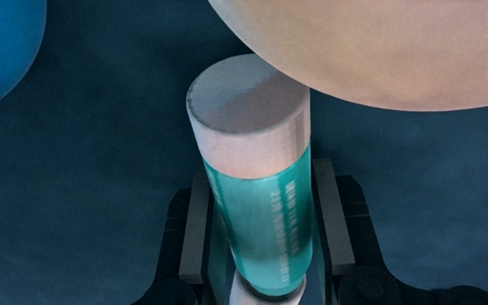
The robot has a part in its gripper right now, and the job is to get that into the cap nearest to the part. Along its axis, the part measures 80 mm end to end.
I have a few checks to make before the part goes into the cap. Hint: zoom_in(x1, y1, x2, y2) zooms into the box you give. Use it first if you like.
zoom_in(160, 15, 450, 305)
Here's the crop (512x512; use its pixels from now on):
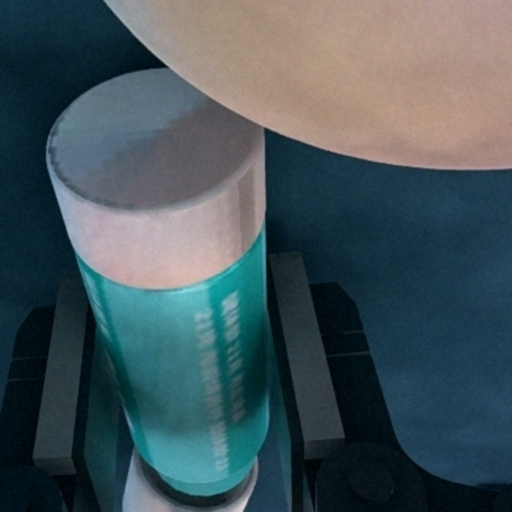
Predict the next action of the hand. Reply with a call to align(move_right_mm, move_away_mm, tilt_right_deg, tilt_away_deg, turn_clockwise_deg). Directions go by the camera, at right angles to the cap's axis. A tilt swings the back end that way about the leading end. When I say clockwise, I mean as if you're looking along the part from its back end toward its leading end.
align(-0.5, 2.2, 12, 8, 0)
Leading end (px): [203, 443]
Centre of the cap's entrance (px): [196, 455]
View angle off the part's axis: 26°
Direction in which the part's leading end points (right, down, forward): [0.13, 0.65, 0.75]
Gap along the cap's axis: 0.0086 m
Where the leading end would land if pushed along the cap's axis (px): [195, 465]
